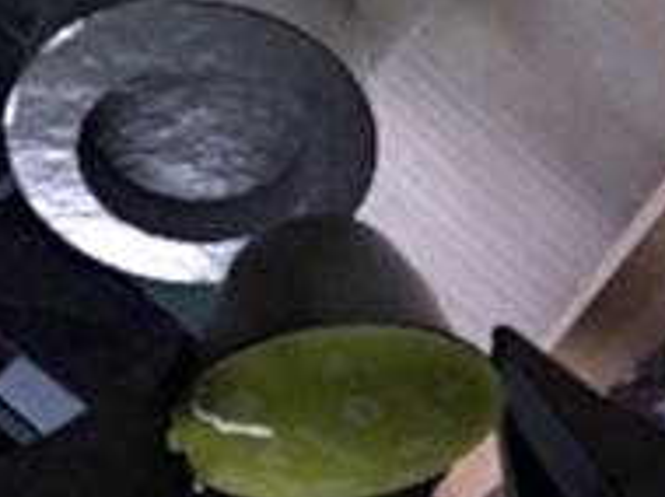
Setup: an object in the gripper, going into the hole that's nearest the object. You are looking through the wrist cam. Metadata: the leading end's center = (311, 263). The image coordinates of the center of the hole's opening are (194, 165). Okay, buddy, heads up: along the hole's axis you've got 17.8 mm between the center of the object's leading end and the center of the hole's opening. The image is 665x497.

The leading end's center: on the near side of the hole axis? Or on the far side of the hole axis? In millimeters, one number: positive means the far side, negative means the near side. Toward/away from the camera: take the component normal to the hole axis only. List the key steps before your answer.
Leading end at (311, 263), hole at (194, 165)
Gap along the axis ≈ 17.8 mm
Pushed straight in, it lands at (307, 196)
Its miss has a component of 30.9 px to the far side
Scale that way ≈ 3.74 px/mm
Offset = 30.9 / 3.74 = 8.3 mm
Answer: 8.3
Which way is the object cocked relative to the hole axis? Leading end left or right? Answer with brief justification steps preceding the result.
Leading end at (311, 263)
30 mm back along its center line: (332, 401)
If it were straight, that would be at (320, 401)
The difference has a component of 12.3 px right
At about 6.13 px/mm, that's 12.3 / 6.13 = 2.0 mm
Its rear end leans asin(2.0 / 30) = 4° that way, so its leading end points left
Answer: left
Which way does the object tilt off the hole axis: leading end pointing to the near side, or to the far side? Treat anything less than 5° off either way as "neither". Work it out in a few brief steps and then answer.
If it were straight, the object would be seen about 49° from end-on
It's seen about 49° from end-on
Its rear end leans 49 - 49 = 0°
Answer: neither
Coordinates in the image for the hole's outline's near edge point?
(187, 66)
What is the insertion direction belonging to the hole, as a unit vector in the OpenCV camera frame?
[-0.01, -0.76, 0.65]
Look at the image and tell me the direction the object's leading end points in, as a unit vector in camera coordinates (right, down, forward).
[-0.08, -0.76, 0.65]
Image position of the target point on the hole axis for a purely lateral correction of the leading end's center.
(190, 232)
